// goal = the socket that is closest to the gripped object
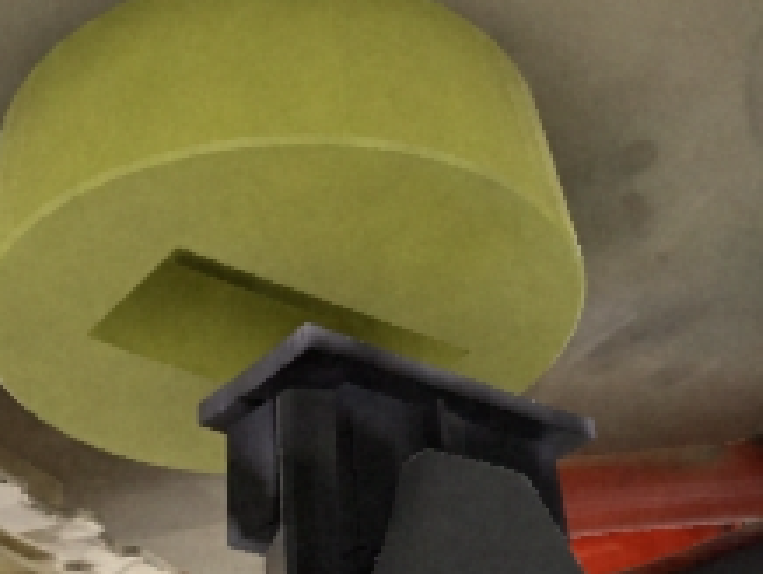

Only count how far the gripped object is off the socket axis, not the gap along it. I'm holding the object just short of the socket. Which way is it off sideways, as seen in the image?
Right.
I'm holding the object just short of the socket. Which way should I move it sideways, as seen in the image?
Left.
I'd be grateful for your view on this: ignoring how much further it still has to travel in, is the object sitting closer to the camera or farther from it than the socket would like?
closer
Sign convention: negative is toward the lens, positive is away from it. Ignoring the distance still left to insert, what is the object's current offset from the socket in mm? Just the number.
-10.0
